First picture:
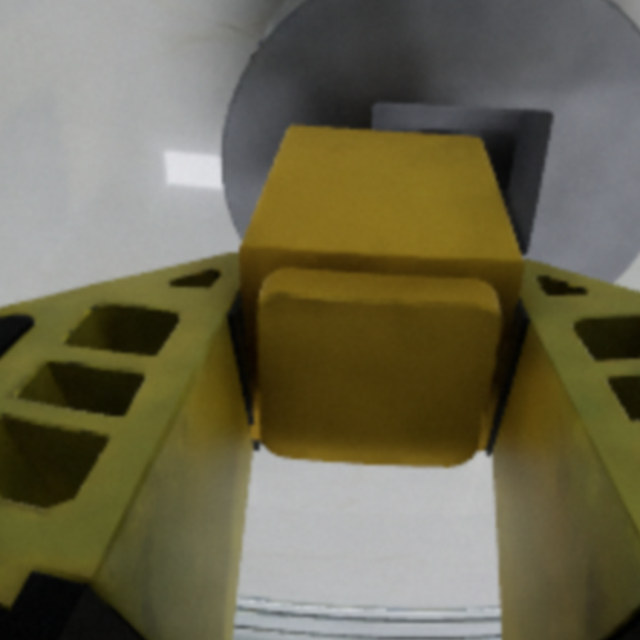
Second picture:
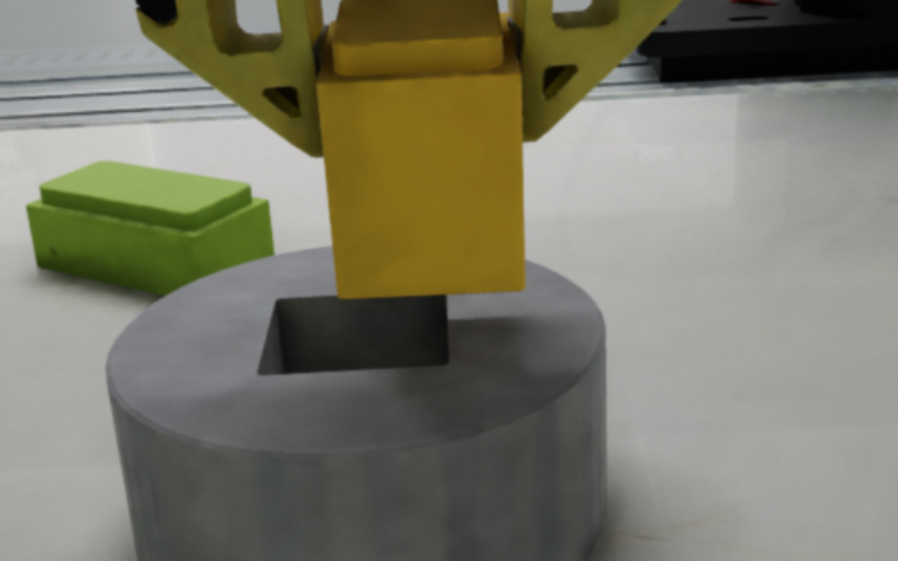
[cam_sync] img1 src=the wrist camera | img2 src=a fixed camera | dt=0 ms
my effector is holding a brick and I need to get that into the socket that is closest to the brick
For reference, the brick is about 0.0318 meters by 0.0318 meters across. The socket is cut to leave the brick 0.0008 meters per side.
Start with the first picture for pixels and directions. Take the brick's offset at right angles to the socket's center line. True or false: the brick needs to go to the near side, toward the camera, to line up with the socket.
False
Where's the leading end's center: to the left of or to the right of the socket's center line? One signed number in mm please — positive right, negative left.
-14
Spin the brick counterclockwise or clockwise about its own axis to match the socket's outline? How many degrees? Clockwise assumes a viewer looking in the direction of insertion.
0.6° counterclockwise
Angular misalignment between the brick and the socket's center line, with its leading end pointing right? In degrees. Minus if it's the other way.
-0.5
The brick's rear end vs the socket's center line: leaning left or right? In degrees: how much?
0.5° right
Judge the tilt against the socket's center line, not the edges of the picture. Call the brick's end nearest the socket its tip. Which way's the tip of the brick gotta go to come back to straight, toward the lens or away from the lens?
Toward
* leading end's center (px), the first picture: (379,217)
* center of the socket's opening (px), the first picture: (456,185)
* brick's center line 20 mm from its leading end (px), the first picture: (377,282)
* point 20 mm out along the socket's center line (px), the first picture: (466,247)
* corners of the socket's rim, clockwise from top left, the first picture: (373,102), (554,110), (527,256), (365,251)
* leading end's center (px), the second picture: (431,252)
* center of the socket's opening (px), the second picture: (357,329)
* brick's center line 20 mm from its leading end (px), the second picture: (425,148)
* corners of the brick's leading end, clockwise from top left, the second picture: (347,217), (515,209), (526,291), (336,300)
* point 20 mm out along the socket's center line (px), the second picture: (348,228)
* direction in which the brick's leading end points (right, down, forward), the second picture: [0.05, 0.88, 0.48]
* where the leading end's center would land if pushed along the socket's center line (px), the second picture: (436,330)
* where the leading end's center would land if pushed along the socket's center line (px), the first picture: (380,172)
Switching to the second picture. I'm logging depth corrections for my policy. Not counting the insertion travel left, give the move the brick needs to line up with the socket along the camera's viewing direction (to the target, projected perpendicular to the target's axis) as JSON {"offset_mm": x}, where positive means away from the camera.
{"offset_mm": 3}
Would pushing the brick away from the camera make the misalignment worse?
No
